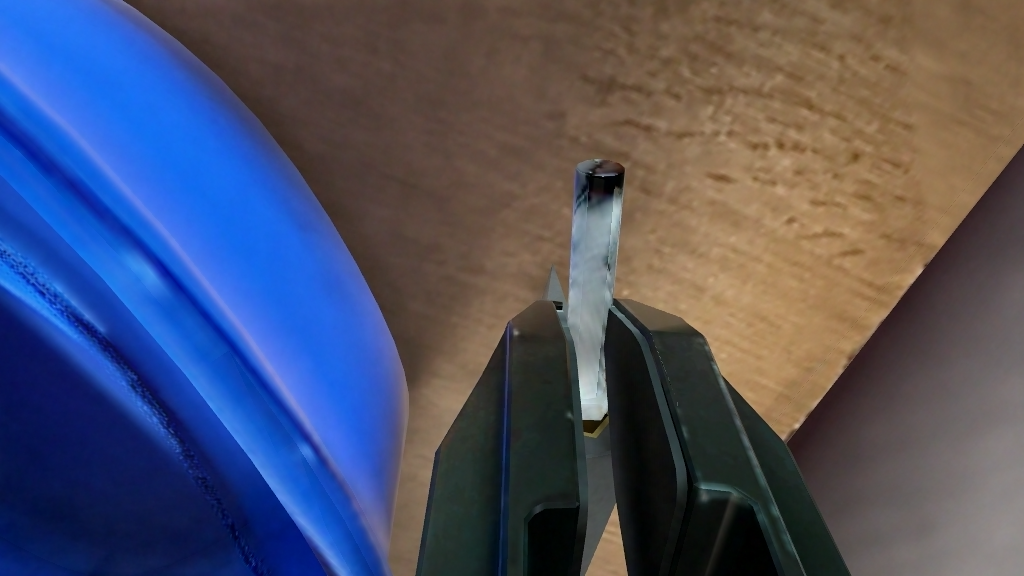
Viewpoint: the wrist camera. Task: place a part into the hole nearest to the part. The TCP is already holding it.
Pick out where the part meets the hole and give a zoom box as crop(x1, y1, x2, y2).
crop(390, 210, 690, 510)
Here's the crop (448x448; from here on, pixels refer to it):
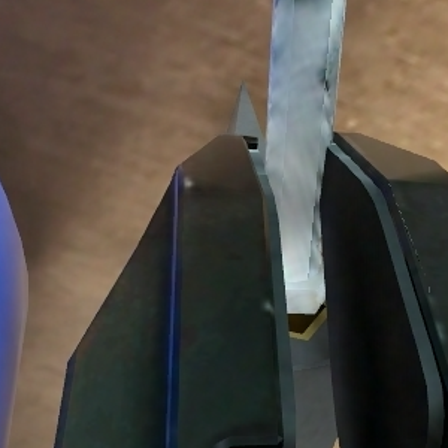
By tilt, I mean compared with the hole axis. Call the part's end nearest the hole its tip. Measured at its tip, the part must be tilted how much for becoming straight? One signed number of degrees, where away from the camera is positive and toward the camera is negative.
-11°
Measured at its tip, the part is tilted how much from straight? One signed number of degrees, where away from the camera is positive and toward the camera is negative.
+11°
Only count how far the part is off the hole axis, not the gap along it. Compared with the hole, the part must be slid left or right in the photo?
Left
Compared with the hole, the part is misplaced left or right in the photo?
Right
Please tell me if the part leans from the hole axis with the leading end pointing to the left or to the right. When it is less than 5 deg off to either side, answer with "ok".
right
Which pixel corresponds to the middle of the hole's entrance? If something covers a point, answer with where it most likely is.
(267, 293)
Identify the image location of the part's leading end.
(288, 287)
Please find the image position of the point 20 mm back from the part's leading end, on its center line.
(298, 155)
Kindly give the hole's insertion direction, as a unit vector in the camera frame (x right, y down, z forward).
[-0.25, 0.88, 0.40]
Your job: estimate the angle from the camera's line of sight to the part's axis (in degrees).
49 deg
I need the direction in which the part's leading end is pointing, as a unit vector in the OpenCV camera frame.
[0.00, 0.86, 0.52]
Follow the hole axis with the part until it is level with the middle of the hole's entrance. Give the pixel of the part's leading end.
(284, 298)
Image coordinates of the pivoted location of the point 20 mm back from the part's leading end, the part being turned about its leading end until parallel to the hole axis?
(338, 150)
